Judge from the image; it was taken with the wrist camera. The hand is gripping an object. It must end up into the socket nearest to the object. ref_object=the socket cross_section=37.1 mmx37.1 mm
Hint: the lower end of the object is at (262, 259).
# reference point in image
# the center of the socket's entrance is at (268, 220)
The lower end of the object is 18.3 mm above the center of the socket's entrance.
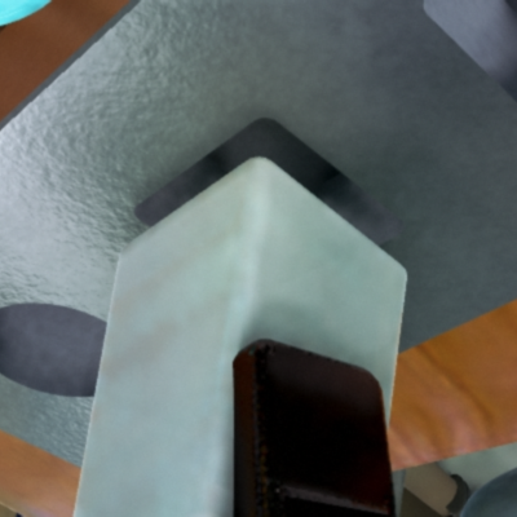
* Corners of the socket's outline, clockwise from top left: (127, 212), (265, 112), (410, 227), (270, 305)
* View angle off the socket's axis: 48°

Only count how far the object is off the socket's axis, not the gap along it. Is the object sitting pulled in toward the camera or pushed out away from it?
Pulled in toward the camera, 10.5 mm.

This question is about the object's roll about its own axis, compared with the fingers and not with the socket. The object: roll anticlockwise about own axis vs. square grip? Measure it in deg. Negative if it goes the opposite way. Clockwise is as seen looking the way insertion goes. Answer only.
-7
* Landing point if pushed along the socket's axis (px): (272, 180)
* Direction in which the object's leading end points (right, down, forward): [0.10, -0.74, 0.66]
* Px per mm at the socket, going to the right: 5.4
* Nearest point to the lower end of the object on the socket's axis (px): (259, 298)
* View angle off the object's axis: 49°

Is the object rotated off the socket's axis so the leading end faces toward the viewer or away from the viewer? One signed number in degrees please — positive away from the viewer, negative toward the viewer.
2
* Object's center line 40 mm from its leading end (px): (230, 476)
